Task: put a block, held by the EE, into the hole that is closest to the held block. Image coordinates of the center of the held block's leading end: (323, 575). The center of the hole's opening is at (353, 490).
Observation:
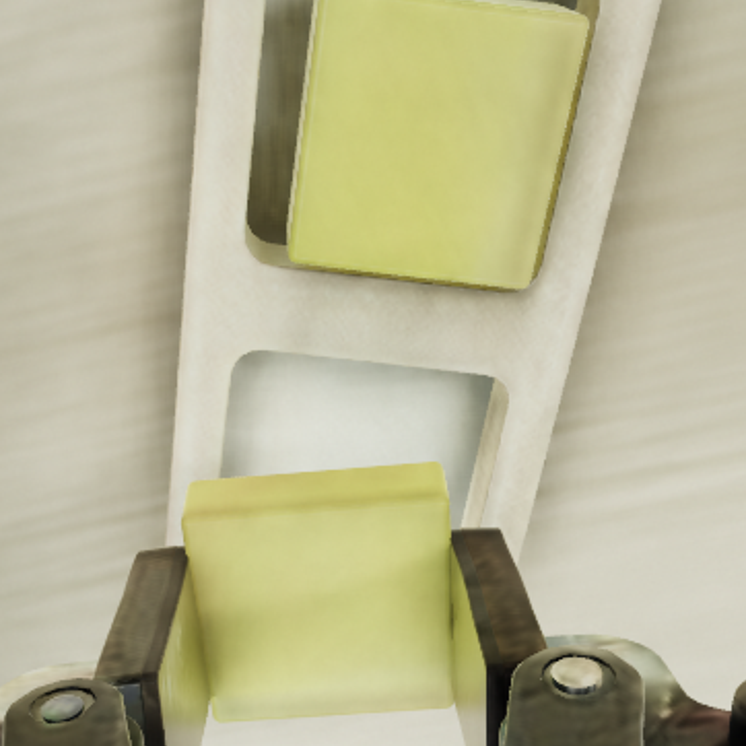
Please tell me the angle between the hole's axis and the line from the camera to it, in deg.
25
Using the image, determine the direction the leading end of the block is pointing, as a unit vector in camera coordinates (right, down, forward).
[0.04, -0.56, 0.83]
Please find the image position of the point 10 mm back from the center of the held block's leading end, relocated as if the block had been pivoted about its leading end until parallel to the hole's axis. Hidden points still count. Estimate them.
(325, 613)
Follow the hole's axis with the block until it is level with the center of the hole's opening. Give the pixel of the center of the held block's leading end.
(318, 509)
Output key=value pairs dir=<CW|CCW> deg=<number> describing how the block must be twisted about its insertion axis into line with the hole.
dir=CW deg=12
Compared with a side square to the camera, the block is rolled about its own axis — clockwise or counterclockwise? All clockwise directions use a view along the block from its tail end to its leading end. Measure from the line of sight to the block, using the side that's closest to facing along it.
Counterclockwise
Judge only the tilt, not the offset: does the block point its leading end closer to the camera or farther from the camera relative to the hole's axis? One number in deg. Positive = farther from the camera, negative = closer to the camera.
-2
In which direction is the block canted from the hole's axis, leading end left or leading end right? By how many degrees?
2° right
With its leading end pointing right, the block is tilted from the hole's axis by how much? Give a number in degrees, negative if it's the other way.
2
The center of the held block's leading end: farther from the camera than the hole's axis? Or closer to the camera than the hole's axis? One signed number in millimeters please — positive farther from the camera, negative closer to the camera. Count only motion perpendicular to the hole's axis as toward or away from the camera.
2
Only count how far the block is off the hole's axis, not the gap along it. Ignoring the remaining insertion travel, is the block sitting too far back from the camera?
Yes.
